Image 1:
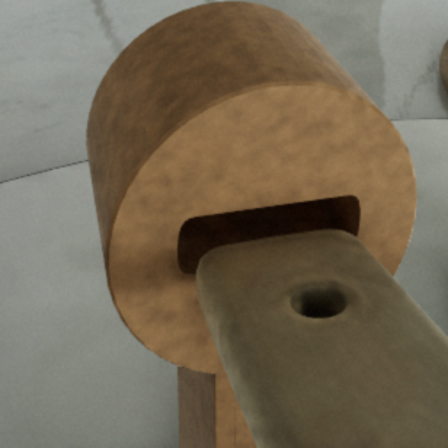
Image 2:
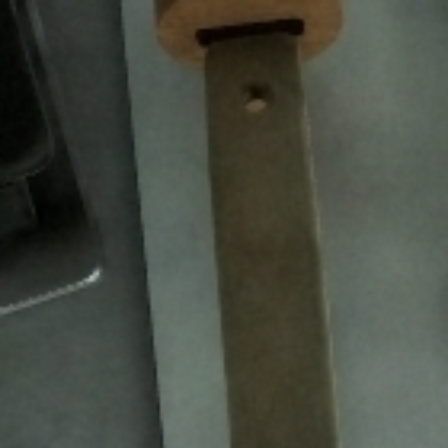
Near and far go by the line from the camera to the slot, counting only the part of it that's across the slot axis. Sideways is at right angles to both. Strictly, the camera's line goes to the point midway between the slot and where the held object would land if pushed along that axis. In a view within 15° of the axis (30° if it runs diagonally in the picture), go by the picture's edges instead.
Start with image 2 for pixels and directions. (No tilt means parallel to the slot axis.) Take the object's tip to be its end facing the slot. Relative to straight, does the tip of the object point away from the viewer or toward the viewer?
away
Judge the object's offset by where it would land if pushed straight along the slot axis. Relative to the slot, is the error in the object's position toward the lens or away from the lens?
Away from the lens
